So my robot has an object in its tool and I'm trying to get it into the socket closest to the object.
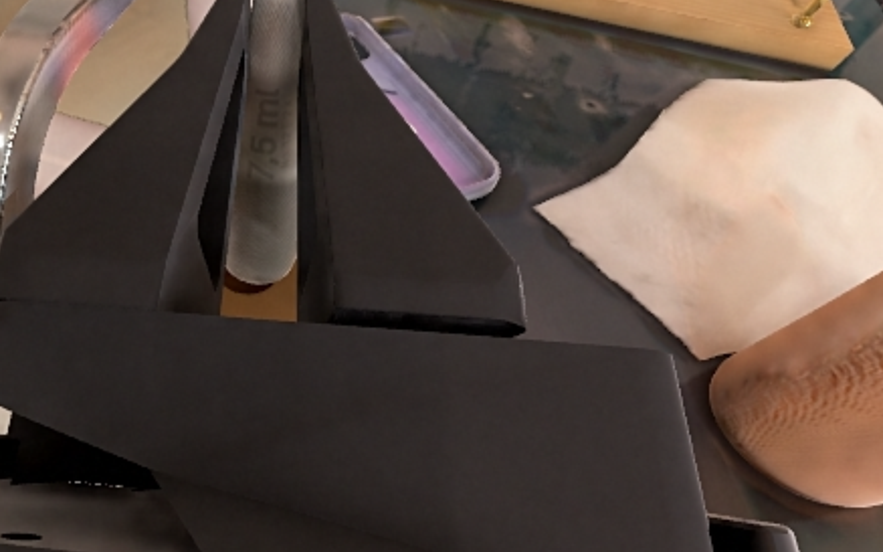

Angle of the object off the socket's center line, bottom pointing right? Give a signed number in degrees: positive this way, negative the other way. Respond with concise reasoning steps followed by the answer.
Bottom at [258, 259]
50 mm back along its center line: [267, 123]
If it were straight, that would be at [265, 143]
The difference has a component of 2.2 px right
At about 4.27 px/mm, that's 2.2 / 4.27 = 0.5 mm
Its tail end leans asin(0.5 / 50) = 1° that way, so its bottom points left
Answer: -1
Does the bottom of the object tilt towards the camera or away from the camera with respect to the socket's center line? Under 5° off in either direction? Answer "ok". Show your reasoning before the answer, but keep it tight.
Bottom at [258, 259]
50 mm back along its center line: [267, 123]
If it were straight, that would be at [265, 143]
The difference has a component of 21.9 px away from the camera
At about 3.04 px/mm, that's 21.9 / 3.04 = 7.2 mm
Its tail end leans asin(7.2 / 50) = 8° that way, so its bottom points towards the camera
Answer: Towards
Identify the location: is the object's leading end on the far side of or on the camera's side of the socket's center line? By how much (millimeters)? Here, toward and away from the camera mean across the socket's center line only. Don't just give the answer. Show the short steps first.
Bottom at [258, 259], socket at [247, 264]
Gap along the axis ≈ 28.4 mm
Pushed straight in, it lands at [255, 303]
Its miss has a component of 39.0 px towards the camera
Scale that way ≈ 2.5 px/mm
Offset = 39.0 / 2.5 = 15.6 mm
Answer: Camera's side, 15.6 mm
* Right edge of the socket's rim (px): [281, 266]
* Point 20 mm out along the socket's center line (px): [248, 232]
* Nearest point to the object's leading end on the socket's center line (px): [248, 217]
